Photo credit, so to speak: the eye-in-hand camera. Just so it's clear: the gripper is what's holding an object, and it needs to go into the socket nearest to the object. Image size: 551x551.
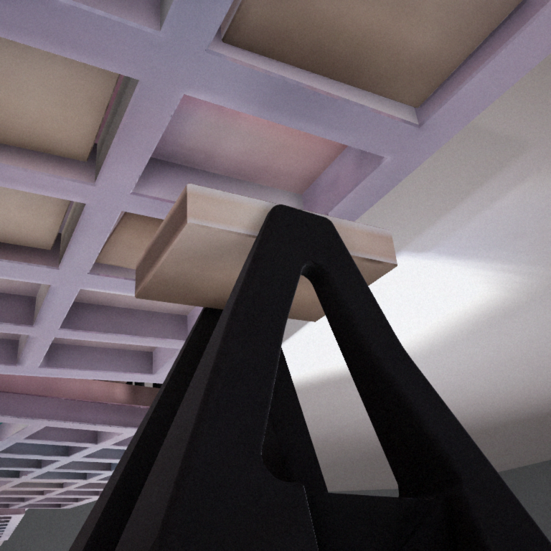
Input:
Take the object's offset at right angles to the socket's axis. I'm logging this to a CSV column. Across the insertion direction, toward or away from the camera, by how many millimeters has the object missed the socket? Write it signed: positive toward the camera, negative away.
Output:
2.0
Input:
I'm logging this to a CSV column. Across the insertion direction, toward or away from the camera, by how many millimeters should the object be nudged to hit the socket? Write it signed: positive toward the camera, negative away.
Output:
-2.0
